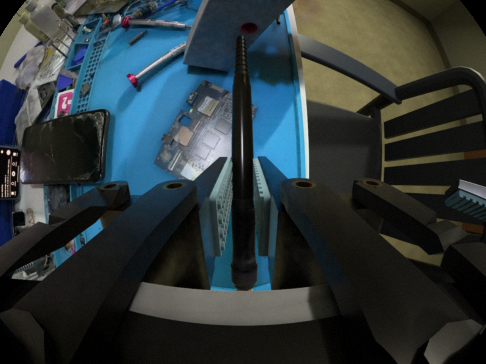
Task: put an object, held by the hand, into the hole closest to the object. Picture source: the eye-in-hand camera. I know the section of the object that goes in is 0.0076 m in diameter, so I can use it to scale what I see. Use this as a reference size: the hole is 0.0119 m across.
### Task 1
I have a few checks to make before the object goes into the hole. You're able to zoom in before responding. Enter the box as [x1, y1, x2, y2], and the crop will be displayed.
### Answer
[180, 0, 280, 100]
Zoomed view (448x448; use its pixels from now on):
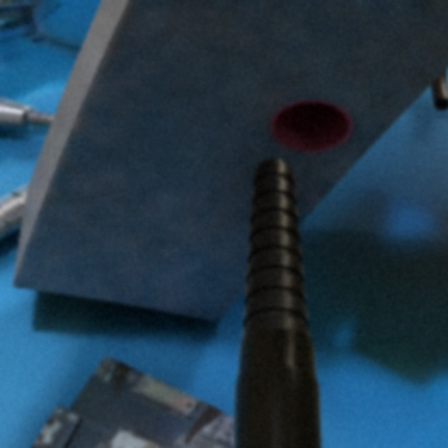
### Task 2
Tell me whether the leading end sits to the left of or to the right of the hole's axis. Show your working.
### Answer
Leading end at (273, 167), hole at (311, 126)
Gap along the axis ≈ 6.4 mm
Pushed straight in, it lands at (273, 141)
Its miss has a component of 38.0 px to the left
Scale that way ≈ 6.24 px/mm
Offset = 38.0 / 6.24 = 6.1 mm
So: Left
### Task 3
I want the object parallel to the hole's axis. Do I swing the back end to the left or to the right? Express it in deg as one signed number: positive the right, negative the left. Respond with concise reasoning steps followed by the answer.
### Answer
Leading end at (273, 167)
30 mm back along its center line: (275, 312)
If it were straight, that would be at (273, 311)
The difference has a component of 1.9 px to the right
At about 6.89 px/mm, that's 1.9 / 6.89 = 0.3 mm
Its back end leans asin(0.3 / 30) = 1° that way, so its leading end points to the left
So: -1
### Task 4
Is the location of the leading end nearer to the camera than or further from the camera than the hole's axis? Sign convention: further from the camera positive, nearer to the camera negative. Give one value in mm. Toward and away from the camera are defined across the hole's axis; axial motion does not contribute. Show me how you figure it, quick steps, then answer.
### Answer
Leading end at (273, 167), hole at (311, 126)
Gap along the axis ≈ 6.4 mm
Pushed straight in, it lands at (273, 141)
Its miss has a component of 14.5 px further from the camera
Scale that way ≈ 3.95 px/mm
Offset = 14.5 / 3.95 = 3.7 mm
So: 3.7
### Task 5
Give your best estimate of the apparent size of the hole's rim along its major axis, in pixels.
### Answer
75 px
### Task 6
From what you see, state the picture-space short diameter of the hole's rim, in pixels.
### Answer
47 px
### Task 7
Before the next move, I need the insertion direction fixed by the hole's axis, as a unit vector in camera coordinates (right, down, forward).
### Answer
[0.00, -1.00, 0.00]
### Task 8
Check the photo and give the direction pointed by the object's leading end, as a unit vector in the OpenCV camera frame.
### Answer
[-0.01, -1.00, -0.01]
